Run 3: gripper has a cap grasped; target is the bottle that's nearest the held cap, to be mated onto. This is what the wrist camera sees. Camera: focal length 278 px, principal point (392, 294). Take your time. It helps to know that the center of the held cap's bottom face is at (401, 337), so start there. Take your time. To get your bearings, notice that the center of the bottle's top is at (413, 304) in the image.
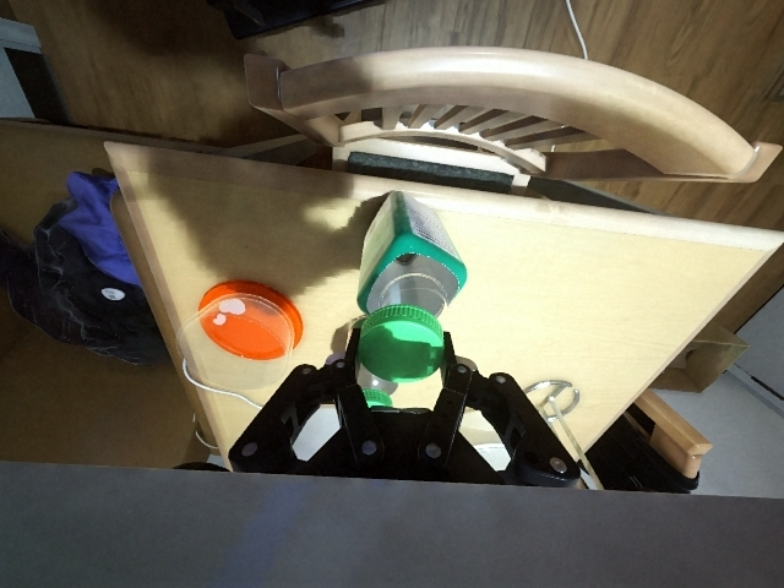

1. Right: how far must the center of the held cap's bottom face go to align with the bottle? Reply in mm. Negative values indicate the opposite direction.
11.8

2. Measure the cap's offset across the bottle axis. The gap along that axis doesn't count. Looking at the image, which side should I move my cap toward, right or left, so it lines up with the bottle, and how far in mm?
Right, 11.8 mm

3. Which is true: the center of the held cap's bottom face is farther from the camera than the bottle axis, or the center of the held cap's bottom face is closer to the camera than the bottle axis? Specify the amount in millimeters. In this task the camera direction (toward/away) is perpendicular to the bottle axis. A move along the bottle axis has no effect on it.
1.7 mm farther

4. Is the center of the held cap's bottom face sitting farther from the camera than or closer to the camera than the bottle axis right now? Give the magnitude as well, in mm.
1.7 mm farther

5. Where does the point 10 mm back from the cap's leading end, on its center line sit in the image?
(401, 347)

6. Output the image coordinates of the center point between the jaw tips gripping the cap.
(401, 336)

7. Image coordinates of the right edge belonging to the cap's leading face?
(443, 335)

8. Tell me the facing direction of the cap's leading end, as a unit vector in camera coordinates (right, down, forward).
[0.06, -0.56, 0.83]

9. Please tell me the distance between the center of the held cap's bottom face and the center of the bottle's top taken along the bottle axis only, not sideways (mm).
36.0

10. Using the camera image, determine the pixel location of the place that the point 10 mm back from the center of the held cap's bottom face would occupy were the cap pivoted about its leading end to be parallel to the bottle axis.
(402, 347)

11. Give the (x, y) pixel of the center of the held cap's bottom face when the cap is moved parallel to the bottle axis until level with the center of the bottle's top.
(399, 308)
